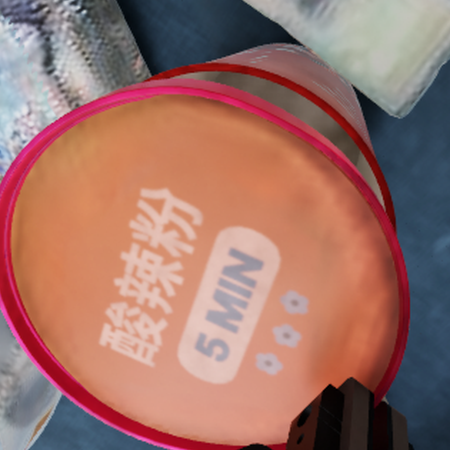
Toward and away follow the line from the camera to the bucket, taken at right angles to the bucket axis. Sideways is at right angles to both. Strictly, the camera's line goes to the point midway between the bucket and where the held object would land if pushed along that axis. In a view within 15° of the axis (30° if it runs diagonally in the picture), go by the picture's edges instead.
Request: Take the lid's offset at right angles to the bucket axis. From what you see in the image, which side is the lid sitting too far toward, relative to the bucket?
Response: The left
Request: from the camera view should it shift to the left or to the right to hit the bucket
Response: to the right
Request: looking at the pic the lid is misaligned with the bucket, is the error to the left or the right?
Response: to the left
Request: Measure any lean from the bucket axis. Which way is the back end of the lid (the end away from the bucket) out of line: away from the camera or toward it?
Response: Toward it
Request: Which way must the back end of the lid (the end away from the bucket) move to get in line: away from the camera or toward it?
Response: Away from the camera
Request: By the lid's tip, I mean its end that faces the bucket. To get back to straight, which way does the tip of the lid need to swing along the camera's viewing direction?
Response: Toward the camera
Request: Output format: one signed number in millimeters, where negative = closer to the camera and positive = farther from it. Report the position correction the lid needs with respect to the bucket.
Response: -4.8
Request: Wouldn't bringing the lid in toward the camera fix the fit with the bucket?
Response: Yes
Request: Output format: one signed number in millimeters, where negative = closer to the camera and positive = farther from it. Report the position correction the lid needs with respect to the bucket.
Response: -4.8
